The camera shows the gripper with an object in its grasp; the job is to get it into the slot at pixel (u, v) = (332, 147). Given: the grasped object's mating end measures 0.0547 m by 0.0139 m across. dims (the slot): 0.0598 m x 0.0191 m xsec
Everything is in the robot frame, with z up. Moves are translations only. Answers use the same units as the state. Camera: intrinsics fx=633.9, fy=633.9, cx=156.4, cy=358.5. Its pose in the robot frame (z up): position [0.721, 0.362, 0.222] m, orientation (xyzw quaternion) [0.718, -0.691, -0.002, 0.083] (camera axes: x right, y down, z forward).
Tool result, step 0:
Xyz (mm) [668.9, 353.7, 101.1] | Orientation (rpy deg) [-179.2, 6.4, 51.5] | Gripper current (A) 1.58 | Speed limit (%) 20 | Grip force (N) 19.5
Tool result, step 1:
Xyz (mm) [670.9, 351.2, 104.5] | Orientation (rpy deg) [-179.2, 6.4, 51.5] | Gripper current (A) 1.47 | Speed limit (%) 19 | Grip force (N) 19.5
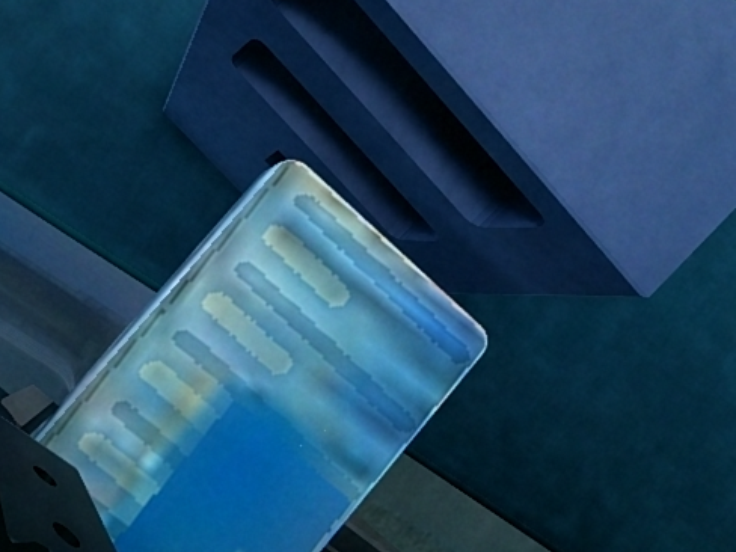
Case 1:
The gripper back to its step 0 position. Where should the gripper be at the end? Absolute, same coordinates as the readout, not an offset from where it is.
[668.9, 353.7, 101.1]

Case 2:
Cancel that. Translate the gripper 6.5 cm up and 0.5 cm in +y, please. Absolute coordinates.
[670.9, 356.2, 169.5]

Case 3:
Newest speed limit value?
19%

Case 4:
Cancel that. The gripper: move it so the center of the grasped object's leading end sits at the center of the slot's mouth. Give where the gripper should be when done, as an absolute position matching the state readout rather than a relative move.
[693.1, 355.1, 85.5]
